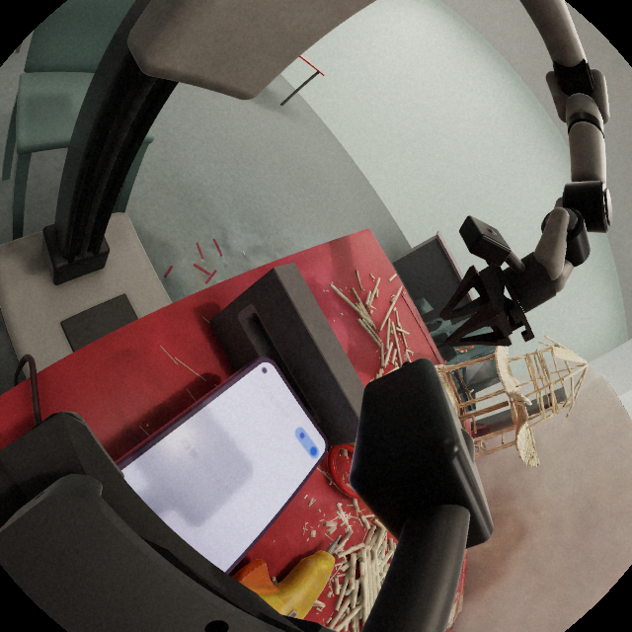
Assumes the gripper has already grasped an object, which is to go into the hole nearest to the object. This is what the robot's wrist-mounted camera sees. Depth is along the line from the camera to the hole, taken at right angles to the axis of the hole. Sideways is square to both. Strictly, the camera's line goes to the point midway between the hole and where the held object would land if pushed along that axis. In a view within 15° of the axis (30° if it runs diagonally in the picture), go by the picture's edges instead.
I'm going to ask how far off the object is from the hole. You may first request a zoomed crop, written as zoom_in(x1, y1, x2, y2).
zoom_in(60, 260, 430, 630)
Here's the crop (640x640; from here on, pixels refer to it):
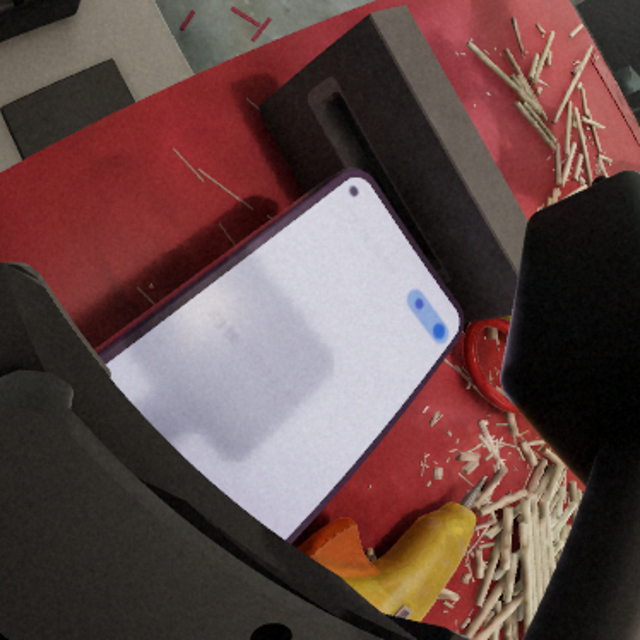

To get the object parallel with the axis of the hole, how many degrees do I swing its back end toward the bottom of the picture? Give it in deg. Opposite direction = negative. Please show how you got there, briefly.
Leading end at (408, 247)
50 mm back along its center line: (317, 339)
If it were straight, that would be at (317, 329)
The difference has a component of 9.3 px toward the bottom of the picture
At about 3.29 px/mm, that's 9.3 / 3.29 = 2.8 mm
Its back end leans asin(2.8 / 50) = 3° that way, so its leading end points toward the top of the picture
Answer: -3

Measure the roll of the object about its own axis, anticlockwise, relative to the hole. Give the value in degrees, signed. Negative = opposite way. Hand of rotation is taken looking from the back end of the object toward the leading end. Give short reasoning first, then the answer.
Across its leading end, its midline runs from (358, 173) to (454, 313)
Matched to the hole, that would run from (357, 173) to (455, 313)
So it's rolled about 1° clockwise
Answer: -1

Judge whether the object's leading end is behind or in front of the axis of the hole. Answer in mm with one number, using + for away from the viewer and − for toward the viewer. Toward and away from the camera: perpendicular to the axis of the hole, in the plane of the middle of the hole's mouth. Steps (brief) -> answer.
Leading end at (408, 247), hole at (376, 188)
Gap along the axis ≈ 7.5 mm
Pushed straight in, it lands at (419, 237)
Its miss has a component of 1.5 px toward the viewer
Scale that way ≈ 1.8 px/mm
Offset = 1.5 / 1.8 = 0.8 mm
Answer: -0.8

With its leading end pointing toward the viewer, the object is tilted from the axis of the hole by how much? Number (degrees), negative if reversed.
6

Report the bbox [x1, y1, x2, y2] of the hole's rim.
[313, 89, 443, 277]

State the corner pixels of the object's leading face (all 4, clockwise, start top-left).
(348, 177), (369, 168), (467, 312), (442, 314)

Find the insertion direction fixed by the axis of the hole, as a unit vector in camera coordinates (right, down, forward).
[0.49, -0.28, 0.82]

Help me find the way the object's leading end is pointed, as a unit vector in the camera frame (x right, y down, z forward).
[0.51, -0.38, 0.77]
